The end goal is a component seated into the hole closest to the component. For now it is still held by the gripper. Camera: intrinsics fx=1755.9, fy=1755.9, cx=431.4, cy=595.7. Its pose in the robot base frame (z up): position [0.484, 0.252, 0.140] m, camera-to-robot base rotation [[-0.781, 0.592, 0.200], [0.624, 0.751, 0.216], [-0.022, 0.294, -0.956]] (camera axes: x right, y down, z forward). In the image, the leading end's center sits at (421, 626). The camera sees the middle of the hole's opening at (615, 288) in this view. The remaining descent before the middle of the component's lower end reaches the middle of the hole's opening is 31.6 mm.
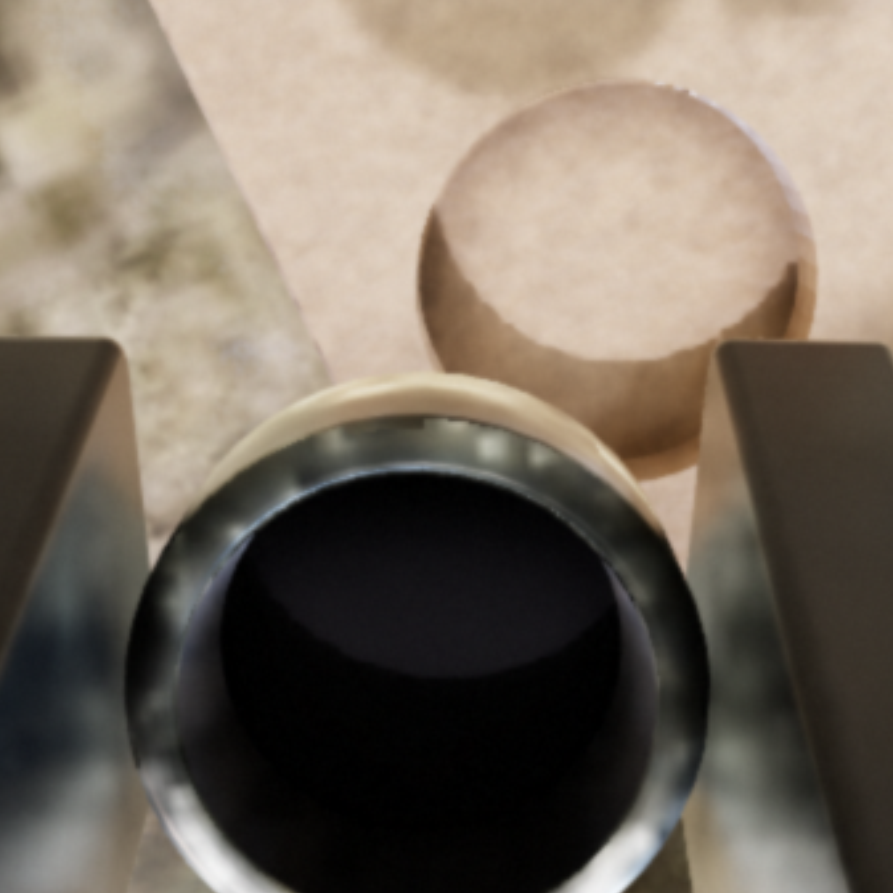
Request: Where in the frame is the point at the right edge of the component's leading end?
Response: (681, 627)
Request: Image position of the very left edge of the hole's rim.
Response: (414, 287)
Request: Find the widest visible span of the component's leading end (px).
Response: 517
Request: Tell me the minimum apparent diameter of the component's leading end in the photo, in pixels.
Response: 490
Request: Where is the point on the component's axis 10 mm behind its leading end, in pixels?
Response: (416, 701)
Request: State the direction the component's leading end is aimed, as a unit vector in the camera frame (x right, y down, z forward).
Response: [0.01, -0.29, 0.96]
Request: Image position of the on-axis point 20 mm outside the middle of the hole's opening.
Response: (646, 338)
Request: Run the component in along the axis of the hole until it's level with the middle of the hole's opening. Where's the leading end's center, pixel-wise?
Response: (435, 472)
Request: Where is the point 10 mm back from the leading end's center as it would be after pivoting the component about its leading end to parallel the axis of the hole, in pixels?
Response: (415, 702)
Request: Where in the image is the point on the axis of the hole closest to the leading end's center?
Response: (671, 378)
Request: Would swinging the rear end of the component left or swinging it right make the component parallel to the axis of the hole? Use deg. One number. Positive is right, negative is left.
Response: 0
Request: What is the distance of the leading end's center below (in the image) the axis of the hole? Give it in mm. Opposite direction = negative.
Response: 12
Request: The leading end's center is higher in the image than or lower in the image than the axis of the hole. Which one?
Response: lower
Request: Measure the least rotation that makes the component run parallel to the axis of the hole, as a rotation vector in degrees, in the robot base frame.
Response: [0, 0, 0]
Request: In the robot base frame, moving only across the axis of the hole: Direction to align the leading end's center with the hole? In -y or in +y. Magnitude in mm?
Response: 2 mm -y
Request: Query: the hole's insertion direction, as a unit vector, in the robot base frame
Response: [0.00, 0.00, -1.00]
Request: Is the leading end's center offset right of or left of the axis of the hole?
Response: left
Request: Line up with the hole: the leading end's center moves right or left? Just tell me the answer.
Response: right
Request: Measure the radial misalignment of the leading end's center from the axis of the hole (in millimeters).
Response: 16
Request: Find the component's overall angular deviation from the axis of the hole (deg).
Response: 0
